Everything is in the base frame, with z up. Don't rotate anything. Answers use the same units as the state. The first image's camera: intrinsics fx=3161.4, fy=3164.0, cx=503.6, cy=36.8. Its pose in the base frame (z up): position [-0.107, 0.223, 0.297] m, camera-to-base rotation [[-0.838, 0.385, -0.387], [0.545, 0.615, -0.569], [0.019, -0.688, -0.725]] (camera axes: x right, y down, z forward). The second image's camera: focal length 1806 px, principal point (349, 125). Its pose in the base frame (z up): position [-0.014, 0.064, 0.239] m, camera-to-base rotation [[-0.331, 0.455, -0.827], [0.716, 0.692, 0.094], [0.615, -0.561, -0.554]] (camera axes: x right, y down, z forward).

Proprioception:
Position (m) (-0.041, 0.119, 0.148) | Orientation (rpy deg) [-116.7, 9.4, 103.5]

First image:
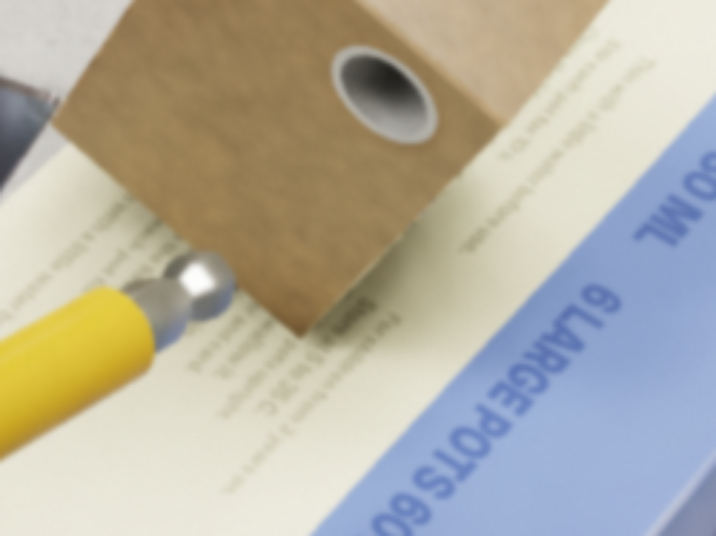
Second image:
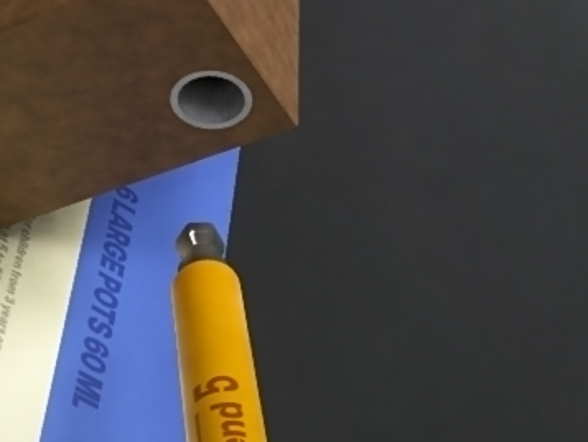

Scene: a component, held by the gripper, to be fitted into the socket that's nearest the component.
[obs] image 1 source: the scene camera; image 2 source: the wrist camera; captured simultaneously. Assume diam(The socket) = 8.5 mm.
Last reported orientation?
[-116.7, 9.4, 103.5]

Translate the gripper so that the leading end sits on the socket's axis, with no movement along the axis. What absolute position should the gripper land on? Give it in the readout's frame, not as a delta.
(-0.041, 0.120, 0.148)
